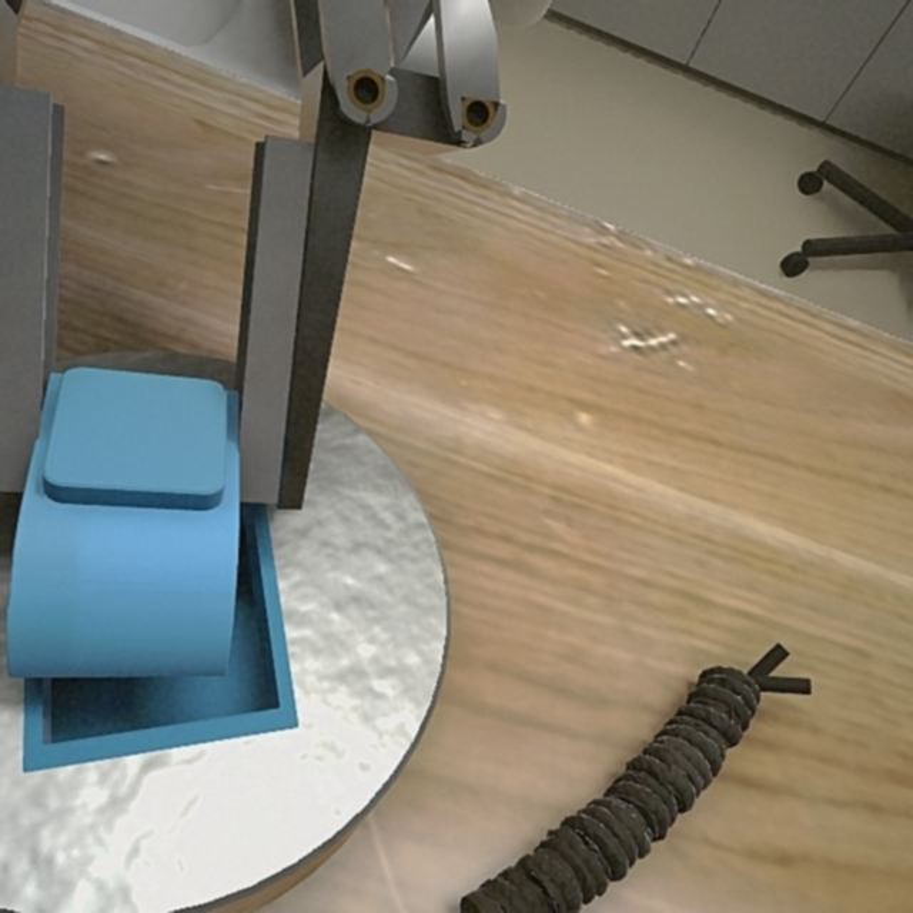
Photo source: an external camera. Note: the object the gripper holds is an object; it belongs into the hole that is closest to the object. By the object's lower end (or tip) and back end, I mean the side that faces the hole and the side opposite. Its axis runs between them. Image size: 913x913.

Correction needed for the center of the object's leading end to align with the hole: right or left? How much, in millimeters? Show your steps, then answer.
Lower end at (133, 554), hole at (157, 580)
Gap along the axis ≈ 7.1 mm
Pushed straight in, it lands at (134, 573)
Its miss has a component of 22.3 px left
Scale that way ≈ 5.9 px/mm
Offset = 22.3 / 5.9 = 3.8 mm
Answer: Right, 3.8 mm
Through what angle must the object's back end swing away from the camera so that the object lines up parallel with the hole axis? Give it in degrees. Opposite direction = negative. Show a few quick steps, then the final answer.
Lower end at (133, 554)
20 mm back along its center line: (137, 478)
If it were straight, that would be at (130, 493)
The difference has a component of 15.9 px away from the camera
At about 5.37 px/mm, that's 15.9 / 5.37 = 3.0 mm
Its back end leans asin(3.0 / 20) = 9° that way, so its lower end points toward the camera
Answer: -9
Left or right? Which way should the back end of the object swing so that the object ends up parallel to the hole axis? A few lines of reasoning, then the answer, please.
Lower end at (133, 554)
20 mm back along its center line: (137, 478)
If it were straight, that would be at (130, 493)
The difference has a component of 7.4 px right
At about 6.81 px/mm, that's 7.4 / 6.81 = 1.1 mm
Its back end leans asin(1.1 / 20) = 3° that way, so its lower end points left
Answer: Left
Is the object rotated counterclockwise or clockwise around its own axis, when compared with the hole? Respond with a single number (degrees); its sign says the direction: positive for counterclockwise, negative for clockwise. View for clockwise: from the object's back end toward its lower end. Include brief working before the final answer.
Across its lower end, its midline runs from (33, 551) to (227, 557)
Matched to the hole, that would run from (32, 560) to (226, 549)
So it's rolled about 7° clockwise
Answer: -7
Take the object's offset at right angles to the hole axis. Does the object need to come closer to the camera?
Yes.
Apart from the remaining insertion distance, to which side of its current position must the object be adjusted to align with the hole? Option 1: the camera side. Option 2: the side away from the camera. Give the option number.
1
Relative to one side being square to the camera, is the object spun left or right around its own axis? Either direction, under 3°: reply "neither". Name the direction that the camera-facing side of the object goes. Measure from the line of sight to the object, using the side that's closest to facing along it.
neither
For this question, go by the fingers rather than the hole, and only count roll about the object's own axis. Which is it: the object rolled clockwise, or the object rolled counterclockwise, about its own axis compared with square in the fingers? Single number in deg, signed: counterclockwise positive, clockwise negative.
-1
